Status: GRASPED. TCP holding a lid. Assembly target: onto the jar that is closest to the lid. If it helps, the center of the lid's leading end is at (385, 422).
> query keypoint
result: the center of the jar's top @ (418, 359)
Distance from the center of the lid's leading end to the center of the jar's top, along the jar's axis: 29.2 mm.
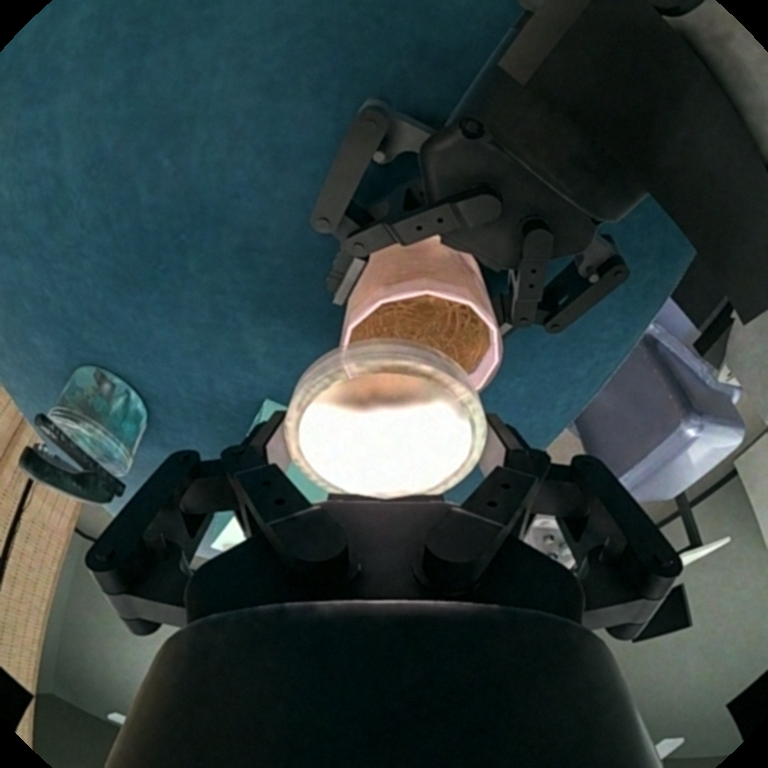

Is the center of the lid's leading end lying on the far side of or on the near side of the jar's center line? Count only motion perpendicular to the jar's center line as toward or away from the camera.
Far side
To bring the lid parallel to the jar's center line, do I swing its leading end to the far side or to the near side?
Near side
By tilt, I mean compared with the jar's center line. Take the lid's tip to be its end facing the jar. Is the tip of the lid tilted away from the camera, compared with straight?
Yes
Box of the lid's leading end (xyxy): [291, 337, 480, 482]
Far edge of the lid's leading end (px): (390, 482)
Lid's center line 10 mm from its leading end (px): (385, 438)
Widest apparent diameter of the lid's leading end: 188 px
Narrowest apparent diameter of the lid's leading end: 144 px
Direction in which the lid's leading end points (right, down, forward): [0.01, -0.58, 0.81]
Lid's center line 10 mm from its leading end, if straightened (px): (385, 441)
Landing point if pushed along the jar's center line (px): (385, 375)
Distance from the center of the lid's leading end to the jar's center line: 1.88 cm
